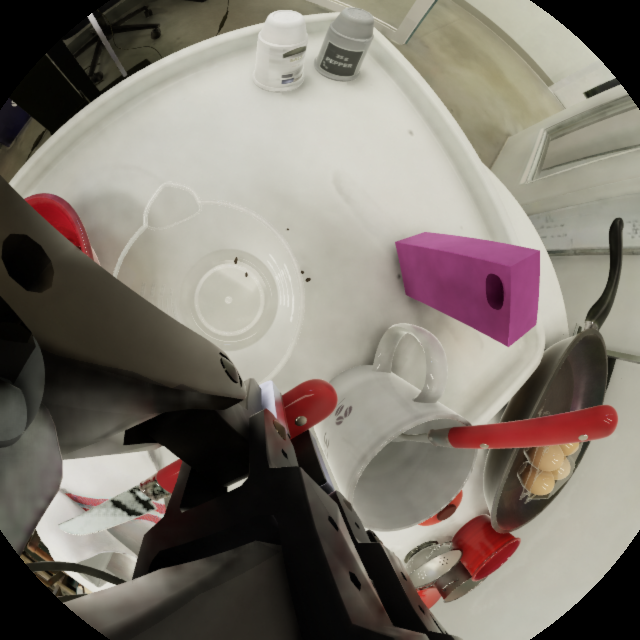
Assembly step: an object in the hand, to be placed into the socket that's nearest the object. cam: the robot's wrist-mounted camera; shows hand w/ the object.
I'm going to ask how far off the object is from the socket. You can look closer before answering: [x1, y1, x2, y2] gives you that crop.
[210, 130, 590, 510]
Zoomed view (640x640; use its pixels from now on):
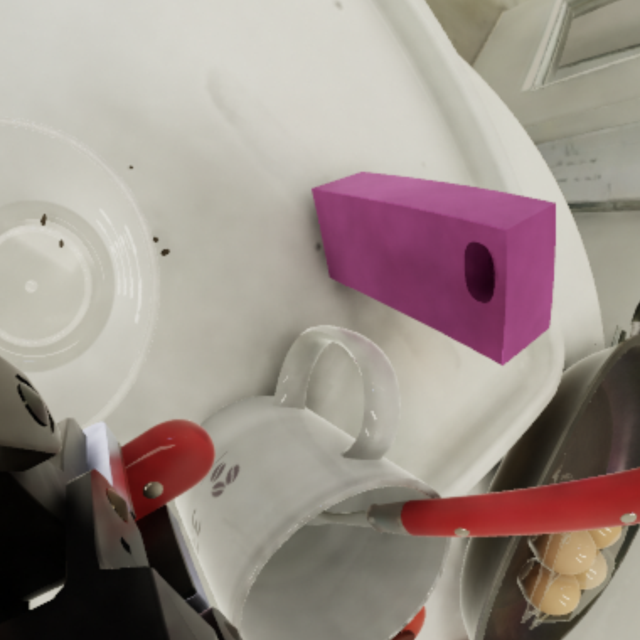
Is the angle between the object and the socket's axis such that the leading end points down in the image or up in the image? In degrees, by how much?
9 degrees up
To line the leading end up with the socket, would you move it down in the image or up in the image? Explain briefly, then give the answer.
Leading end at [209, 434], socket at [479, 273]
Gap along the axis ≈ 89.9 mm
Pushed straight in, it lands at [480, 290]
Its miss has a component of 15.6 px down in the image
Scale that way ≈ 3.37 px/mm
Offset = 15.6 / 3.37 = 4.6 mm
Answer: Up
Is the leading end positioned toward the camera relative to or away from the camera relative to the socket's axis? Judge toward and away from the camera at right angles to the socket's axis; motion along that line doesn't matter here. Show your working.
Leading end at [209, 434], socket at [479, 273]
Gap along the axis ≈ 89.9 mm
Pushed straight in, it lands at [480, 290]
Its miss has a component of 7.3 px away from the camera
Scale that way ≈ 2.26 px/mm
Offset = 7.3 / 2.26 = 3.2 mm
Answer: Away
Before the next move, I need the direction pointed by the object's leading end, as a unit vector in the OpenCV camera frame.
[0.84, -0.53, 0.13]
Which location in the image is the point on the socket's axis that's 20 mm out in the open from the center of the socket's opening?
[435, 297]
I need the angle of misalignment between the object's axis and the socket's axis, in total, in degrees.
9
